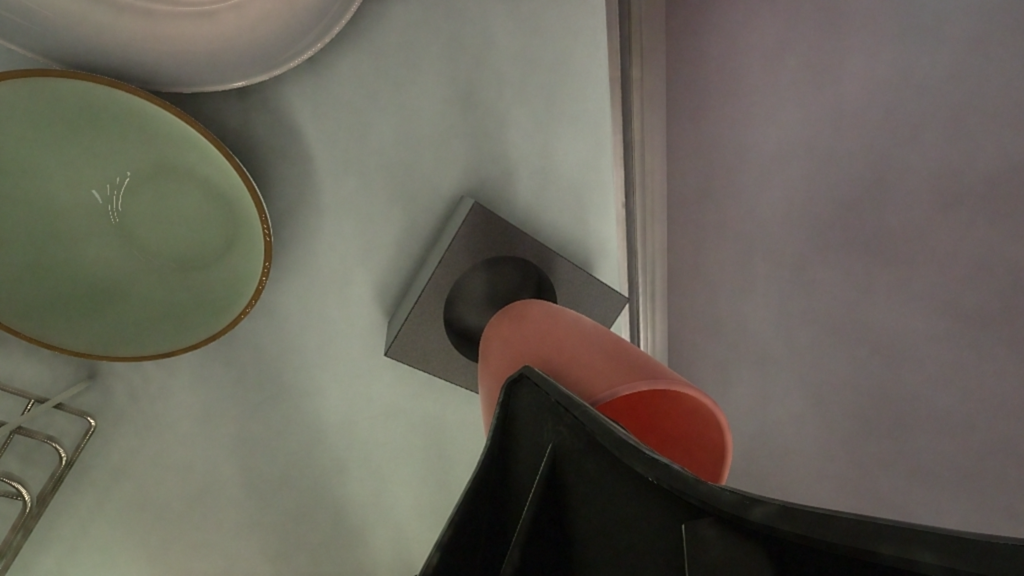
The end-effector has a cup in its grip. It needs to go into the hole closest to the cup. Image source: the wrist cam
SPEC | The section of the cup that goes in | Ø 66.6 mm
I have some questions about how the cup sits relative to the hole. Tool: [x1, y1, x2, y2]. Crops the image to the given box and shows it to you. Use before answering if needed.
[370, 210, 590, 430]
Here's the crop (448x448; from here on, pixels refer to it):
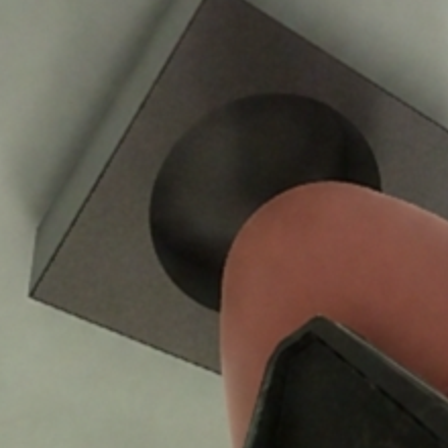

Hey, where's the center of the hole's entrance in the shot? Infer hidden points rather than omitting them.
[270, 210]

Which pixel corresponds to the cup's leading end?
[317, 269]

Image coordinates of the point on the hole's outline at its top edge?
[269, 93]

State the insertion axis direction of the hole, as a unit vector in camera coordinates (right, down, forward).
[-0.26, -0.29, 0.92]

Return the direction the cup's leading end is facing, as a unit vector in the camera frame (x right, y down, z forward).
[-0.26, -0.30, 0.92]

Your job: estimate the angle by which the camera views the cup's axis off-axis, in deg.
32°

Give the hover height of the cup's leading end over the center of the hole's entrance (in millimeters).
20.8 mm

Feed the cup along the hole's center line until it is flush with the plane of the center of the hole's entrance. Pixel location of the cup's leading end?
[296, 240]

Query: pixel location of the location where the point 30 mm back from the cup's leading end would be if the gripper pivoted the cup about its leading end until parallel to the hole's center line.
[353, 322]

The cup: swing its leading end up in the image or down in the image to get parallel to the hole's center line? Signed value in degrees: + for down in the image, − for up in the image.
1

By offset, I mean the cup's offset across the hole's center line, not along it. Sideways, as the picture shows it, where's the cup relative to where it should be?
Too far right

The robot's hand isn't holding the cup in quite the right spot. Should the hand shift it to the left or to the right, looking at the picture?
It should shift it to the left.

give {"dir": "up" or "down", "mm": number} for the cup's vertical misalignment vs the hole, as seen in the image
{"dir": "down", "mm": 10.9}
